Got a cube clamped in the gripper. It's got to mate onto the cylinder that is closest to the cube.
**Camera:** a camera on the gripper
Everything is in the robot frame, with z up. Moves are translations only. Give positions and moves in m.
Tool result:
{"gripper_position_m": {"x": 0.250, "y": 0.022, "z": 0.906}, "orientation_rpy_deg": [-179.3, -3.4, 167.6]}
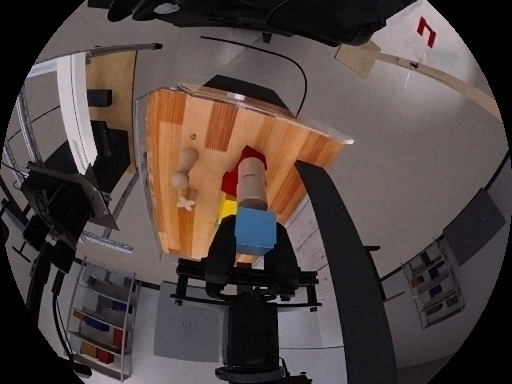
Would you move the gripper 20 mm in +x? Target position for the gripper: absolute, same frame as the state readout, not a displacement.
{"x": 0.270, "y": 0.022, "z": 0.906}
